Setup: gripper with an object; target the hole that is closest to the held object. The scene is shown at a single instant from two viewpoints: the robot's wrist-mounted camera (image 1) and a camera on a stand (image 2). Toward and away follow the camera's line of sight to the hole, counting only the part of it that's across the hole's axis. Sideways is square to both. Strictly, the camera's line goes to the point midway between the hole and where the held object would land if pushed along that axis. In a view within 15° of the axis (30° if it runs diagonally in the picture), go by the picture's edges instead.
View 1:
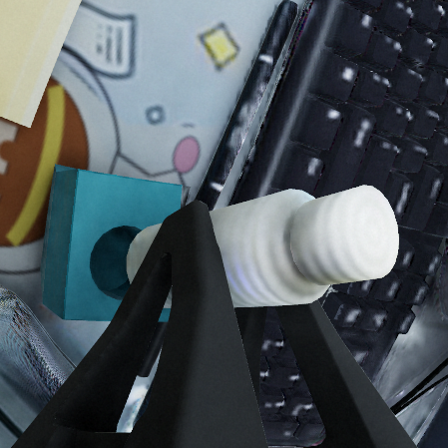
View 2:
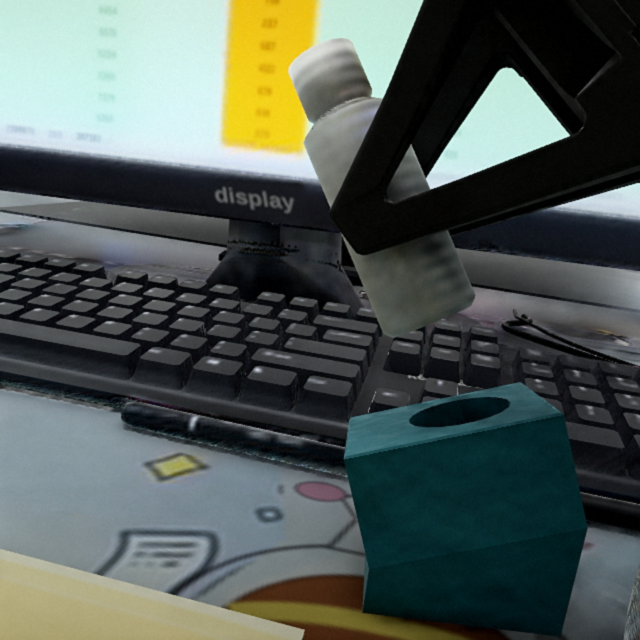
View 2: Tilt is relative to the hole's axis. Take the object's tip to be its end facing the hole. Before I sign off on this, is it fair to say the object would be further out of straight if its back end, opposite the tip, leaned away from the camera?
Yes

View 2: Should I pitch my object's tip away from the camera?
Yes.

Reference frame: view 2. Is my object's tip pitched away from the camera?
No.

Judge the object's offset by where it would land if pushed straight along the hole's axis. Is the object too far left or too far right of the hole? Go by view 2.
left

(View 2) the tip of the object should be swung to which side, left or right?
left
